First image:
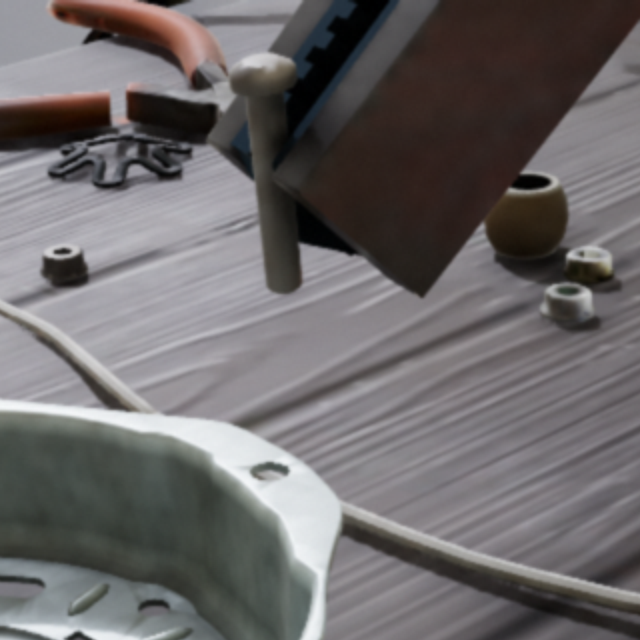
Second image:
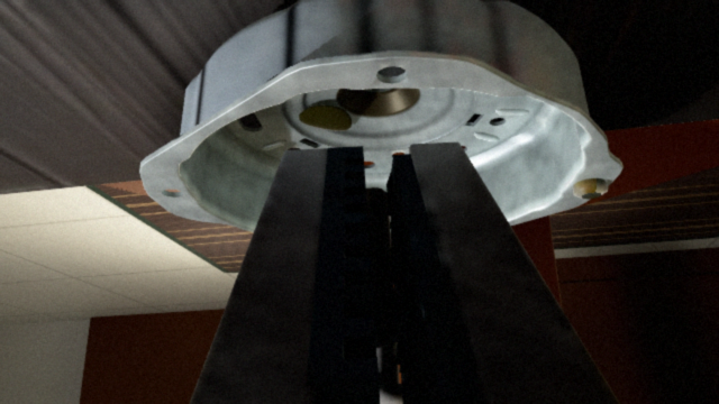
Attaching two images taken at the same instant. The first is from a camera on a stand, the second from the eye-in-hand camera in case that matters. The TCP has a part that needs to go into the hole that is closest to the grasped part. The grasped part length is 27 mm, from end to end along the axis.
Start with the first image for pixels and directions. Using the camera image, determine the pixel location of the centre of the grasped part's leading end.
x=285, y=288

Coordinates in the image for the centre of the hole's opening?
x=269, y=471

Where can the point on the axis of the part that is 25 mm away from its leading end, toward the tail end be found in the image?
x=263, y=82

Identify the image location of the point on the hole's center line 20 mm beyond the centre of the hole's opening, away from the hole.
x=265, y=315

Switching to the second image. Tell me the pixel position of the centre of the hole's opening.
x=392, y=75

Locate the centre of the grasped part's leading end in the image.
x=372, y=190

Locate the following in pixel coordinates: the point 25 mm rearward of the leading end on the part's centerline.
x=382, y=386

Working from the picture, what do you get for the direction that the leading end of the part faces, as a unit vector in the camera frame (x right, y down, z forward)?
[-0.04, -0.96, 0.27]

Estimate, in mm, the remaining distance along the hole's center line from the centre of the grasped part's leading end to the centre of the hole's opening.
21 mm

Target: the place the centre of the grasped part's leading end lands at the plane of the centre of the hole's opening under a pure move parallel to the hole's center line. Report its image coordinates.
x=367, y=57

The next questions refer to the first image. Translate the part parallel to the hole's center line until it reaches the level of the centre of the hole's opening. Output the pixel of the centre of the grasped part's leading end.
x=289, y=448

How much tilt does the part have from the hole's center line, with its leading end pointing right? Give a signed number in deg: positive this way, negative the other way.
4.0

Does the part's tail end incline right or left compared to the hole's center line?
left

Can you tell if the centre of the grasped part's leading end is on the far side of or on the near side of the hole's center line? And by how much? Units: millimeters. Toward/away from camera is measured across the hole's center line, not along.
far side, 6 mm

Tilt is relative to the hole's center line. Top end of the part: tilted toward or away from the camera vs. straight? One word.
toward
